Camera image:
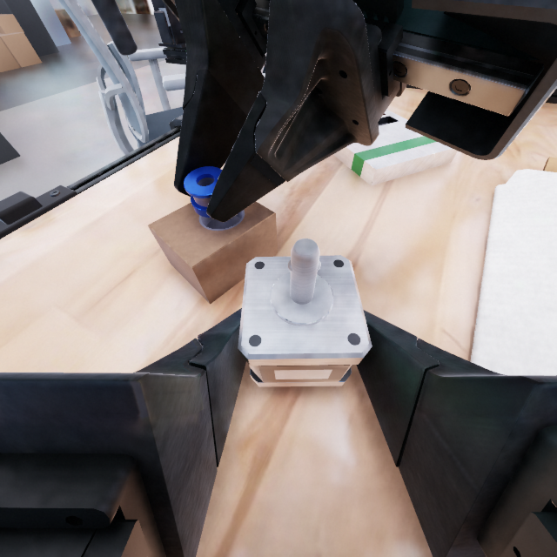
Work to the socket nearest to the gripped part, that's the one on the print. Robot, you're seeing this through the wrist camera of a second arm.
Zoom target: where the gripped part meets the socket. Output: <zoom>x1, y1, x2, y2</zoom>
<zoom>180, 160, 280, 260</zoom>
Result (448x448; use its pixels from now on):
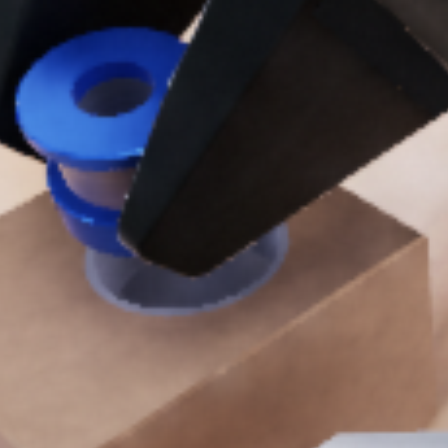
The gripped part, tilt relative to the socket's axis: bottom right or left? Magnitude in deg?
2 degrees right
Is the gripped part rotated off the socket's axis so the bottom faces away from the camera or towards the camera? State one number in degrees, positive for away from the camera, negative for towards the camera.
8
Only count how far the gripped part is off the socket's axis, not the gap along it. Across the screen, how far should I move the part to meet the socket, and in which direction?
3 mm to the right
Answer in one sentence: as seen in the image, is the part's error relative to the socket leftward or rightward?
Its error is leftward.
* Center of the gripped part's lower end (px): (148, 193)
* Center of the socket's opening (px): (187, 247)
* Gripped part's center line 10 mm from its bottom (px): (123, 120)
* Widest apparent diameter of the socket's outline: 188 px
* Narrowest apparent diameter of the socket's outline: 114 px
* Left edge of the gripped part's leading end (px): (61, 214)
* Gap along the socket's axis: 8 mm
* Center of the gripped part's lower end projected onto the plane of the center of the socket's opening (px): (165, 251)
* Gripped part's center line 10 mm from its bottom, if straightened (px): (125, 112)
